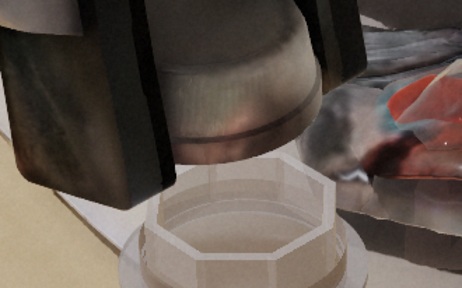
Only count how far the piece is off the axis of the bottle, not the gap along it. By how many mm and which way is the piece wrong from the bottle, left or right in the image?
4.1 mm left
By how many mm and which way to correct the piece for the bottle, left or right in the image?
4.1 mm right
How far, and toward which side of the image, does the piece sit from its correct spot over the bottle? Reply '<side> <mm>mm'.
left 4.1mm
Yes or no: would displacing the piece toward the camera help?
Yes
